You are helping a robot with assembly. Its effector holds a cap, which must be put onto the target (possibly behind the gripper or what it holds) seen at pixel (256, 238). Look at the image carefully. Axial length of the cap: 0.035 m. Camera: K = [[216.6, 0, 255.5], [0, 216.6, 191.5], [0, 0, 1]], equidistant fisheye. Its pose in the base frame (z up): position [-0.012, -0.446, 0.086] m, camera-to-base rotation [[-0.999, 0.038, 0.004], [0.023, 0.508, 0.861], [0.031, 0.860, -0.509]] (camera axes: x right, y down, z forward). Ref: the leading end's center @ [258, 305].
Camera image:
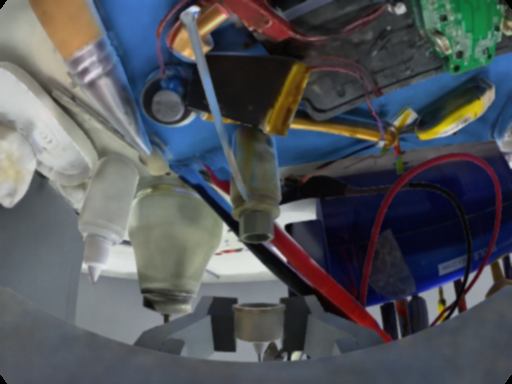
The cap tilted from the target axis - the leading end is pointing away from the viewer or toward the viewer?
Toward

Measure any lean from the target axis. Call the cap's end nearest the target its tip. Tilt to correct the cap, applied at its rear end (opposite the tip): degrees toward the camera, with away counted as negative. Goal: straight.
7°

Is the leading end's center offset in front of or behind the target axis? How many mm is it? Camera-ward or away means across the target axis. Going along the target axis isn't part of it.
Behind, 1.9 mm

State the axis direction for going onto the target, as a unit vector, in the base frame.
[0.00, 0.00, -1.00]

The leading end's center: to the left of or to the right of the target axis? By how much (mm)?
Left, 0.2 mm

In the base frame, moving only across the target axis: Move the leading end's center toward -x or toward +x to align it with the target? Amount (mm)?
-x, 0.2 mm

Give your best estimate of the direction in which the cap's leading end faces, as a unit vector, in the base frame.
[-0.03, -0.13, -0.99]

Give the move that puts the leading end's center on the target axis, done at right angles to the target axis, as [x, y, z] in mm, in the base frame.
[-0.2, -1.9, 0.0]

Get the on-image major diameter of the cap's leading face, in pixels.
53 px

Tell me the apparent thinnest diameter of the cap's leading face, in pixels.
6 px

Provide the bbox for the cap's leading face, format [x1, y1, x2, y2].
[232, 302, 285, 309]

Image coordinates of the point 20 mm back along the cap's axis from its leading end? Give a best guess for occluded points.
[259, 354]

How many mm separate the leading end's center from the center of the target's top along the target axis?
26.3 mm

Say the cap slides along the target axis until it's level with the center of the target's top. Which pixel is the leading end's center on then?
[256, 239]
